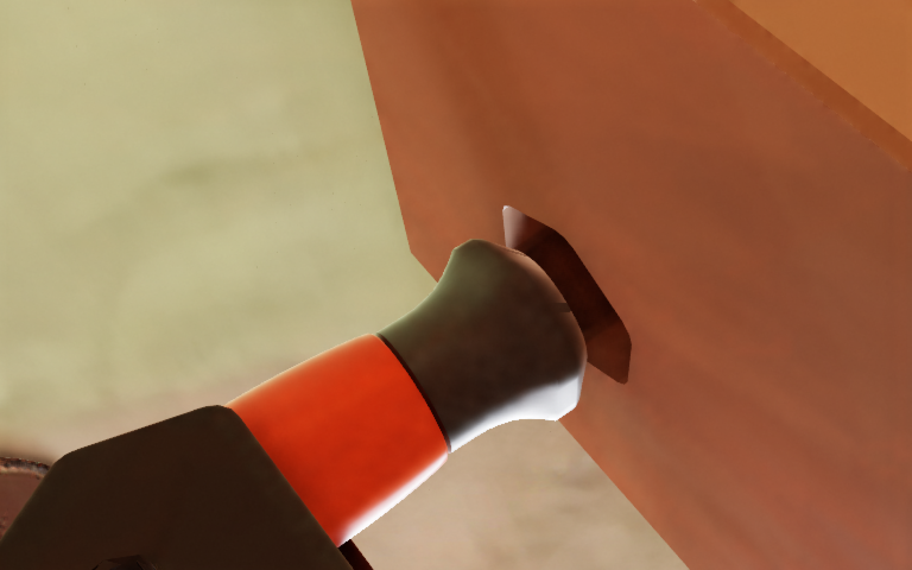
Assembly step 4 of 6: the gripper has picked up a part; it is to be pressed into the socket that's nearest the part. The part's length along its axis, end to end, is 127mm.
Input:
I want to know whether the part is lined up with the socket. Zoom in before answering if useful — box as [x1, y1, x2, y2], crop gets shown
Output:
[210, 70, 700, 560]
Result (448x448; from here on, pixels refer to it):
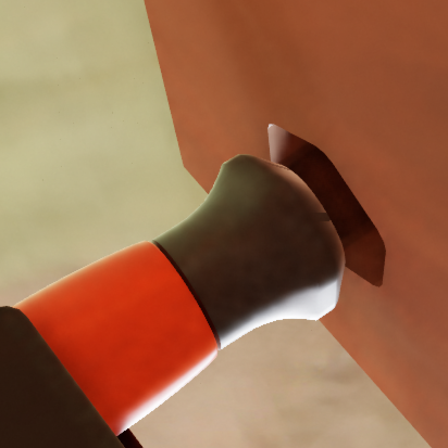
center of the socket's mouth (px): (324, 206)
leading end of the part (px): (310, 216)
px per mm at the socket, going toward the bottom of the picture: 10.3
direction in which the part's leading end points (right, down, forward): [0.83, -0.51, 0.24]
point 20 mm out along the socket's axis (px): (155, 325)
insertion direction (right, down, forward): [0.80, -0.55, 0.24]
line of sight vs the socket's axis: 72°
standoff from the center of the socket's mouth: 1.7 mm
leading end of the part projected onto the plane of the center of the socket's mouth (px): (323, 206)
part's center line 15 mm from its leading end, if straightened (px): (184, 305)
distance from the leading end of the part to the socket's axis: 0.3 mm
